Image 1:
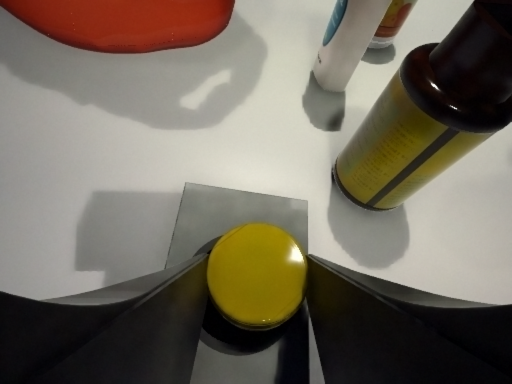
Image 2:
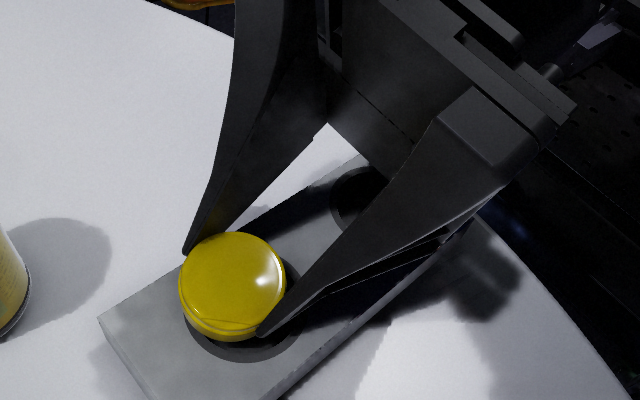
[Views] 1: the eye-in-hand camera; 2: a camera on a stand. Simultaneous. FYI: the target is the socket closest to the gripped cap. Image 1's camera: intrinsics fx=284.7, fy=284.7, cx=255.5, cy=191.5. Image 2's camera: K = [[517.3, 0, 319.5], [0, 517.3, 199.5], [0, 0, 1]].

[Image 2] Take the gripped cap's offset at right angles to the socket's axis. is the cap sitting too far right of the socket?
no

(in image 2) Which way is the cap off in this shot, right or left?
It's off to the left.

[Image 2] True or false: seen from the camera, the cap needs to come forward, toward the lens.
True

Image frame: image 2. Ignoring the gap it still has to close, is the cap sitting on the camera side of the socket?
No

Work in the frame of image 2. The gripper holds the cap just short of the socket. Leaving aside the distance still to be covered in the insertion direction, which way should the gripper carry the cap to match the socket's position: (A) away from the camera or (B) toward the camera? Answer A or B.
B

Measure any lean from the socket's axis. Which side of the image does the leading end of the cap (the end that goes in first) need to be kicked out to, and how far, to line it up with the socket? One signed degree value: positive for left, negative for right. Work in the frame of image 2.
-3.7°

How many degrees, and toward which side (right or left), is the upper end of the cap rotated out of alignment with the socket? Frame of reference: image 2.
3.7° to the right

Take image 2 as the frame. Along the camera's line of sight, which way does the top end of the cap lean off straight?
Toward the camera
